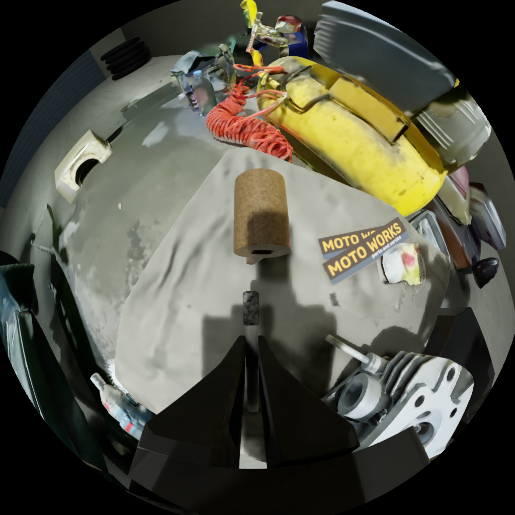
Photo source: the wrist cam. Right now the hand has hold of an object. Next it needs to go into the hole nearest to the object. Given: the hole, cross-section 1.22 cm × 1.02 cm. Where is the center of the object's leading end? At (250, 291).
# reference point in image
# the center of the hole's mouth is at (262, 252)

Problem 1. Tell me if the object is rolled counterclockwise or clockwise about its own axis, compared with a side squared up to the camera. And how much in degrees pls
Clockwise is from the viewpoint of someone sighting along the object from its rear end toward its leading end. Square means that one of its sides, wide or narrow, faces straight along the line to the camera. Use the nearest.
Can't tell exactly from this view: somewhere between 28.0 degrees clockwise and 2.0 degrees counterclockwise. I'd look again from closer, or from another side.

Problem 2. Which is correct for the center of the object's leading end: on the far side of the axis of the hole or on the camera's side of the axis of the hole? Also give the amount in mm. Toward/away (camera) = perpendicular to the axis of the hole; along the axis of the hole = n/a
Hard to tell from this view: probably between 4.0 mm to the camera's side and 7.0 mm to the far side. A closer look or another angle would help.

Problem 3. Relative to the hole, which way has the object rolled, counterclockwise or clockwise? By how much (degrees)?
Hard to tell from this view: somewhere between 17.0 degrees clockwise and 14.0 degrees counterclockwise. I'd look again from closer, or from another side.

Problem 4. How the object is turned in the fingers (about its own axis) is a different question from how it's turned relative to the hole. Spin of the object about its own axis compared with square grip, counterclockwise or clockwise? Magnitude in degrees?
Hard to tell from this view: somewhere between 27.0 degrees clockwise and 4.0 degrees counterclockwise. I'd look again from closer, or from another side.
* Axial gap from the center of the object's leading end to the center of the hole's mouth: 21.8 mm
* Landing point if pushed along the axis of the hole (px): (249, 254)
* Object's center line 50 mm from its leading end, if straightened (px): (252, 372)
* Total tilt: 0.9 degrees
